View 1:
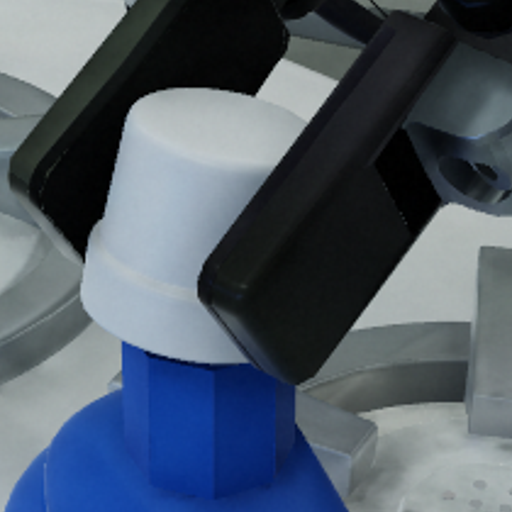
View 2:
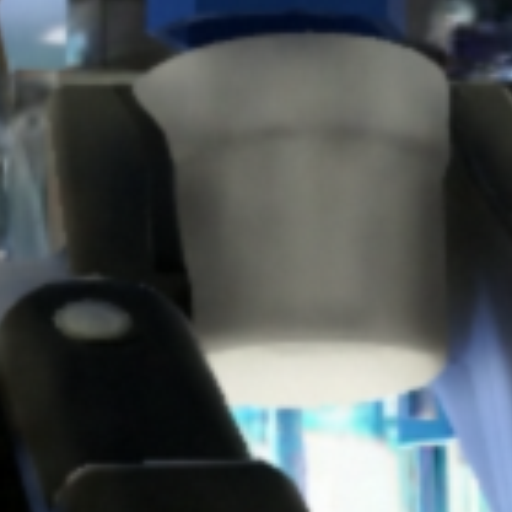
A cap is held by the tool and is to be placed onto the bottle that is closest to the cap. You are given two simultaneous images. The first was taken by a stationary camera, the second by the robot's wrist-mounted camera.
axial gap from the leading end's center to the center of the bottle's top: 4.1 mm
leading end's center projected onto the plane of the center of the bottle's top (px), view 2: (285, 45)
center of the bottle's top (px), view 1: (209, 317)
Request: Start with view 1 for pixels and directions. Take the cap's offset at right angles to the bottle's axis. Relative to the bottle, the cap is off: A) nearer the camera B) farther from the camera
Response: A
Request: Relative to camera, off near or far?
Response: Near
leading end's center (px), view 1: (192, 310)
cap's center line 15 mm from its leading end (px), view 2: (297, 275)
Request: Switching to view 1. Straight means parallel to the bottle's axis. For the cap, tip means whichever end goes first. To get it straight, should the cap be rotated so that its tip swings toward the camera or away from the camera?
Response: Away from the camera
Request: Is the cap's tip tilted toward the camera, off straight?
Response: Yes.
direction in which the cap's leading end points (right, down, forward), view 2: [0.01, -0.91, 0.40]
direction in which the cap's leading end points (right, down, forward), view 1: [-0.18, 0.89, 0.42]
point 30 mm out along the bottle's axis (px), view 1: (209, 90)
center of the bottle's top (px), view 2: (276, 34)
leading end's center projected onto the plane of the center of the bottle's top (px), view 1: (192, 339)
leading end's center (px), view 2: (285, 95)
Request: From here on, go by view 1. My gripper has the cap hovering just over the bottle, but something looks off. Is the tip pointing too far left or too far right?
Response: Too far left.
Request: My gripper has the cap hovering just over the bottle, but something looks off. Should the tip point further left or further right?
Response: Further right.
